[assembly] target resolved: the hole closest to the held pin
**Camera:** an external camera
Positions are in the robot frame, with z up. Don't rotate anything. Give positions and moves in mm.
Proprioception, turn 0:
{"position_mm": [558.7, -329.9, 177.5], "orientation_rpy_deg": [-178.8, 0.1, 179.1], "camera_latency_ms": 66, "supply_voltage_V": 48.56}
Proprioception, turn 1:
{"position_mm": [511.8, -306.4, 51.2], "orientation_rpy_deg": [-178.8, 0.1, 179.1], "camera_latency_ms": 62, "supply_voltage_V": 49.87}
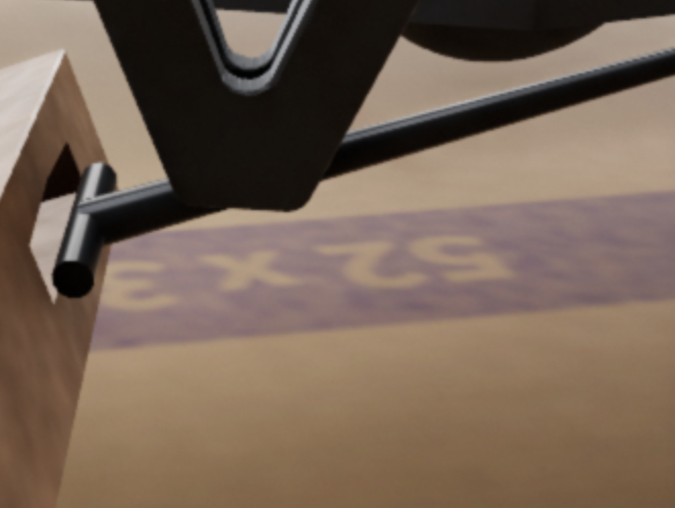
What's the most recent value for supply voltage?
49.87 V

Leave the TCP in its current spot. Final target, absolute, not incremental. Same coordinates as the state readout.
[511.8, -306.4, 51.2]

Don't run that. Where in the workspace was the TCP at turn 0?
[558.7, -329.9, 177.5]

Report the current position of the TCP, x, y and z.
[511.8, -306.4, 51.2]
